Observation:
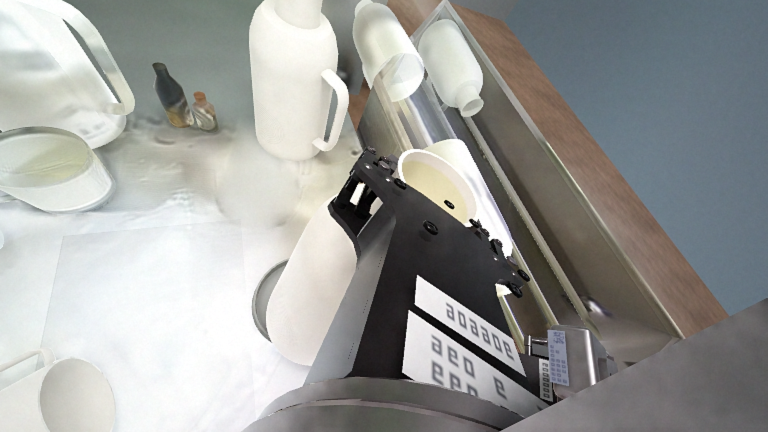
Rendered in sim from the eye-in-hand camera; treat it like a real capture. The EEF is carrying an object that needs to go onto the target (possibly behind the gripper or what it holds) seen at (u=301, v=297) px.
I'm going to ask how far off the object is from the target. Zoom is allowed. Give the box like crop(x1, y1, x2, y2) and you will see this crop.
crop(180, 120, 460, 400)
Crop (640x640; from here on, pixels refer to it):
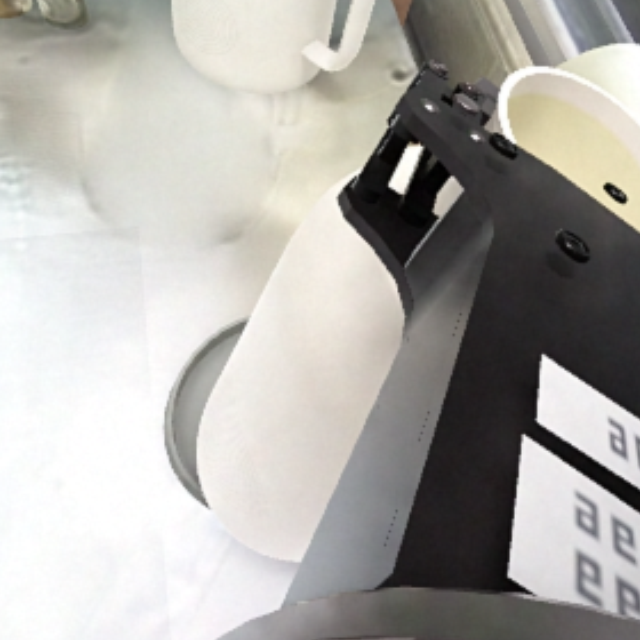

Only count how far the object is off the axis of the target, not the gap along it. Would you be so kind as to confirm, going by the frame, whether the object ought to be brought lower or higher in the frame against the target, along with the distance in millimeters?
Higher, 20.7 mm

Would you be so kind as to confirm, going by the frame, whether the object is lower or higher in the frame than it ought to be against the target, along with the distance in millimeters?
Lower, 20.7 mm

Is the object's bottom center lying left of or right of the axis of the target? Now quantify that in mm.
23.9 mm right

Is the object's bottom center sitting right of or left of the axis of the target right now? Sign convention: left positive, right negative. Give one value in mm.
-23.9

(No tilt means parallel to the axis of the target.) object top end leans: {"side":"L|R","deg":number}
{"side":"R","deg":7}

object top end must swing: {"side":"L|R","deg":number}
{"side":"L","deg":7}

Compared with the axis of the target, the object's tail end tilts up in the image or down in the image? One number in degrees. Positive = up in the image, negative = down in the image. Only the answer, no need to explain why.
9

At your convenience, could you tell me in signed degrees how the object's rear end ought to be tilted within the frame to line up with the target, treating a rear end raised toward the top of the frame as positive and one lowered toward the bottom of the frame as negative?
-9°
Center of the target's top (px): (276, 404)
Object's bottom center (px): (313, 437)
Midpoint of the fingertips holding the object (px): (564, 169)
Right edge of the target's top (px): (373, 410)
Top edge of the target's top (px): (291, 311)
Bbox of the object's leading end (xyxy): [196, 337, 412, 561]
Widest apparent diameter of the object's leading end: 225 px
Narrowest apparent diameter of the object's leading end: 213 px
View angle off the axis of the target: 10°
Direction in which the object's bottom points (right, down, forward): [-0.46, 0.55, 0.69]
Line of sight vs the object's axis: 21°
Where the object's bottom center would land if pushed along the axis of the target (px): (310, 440)
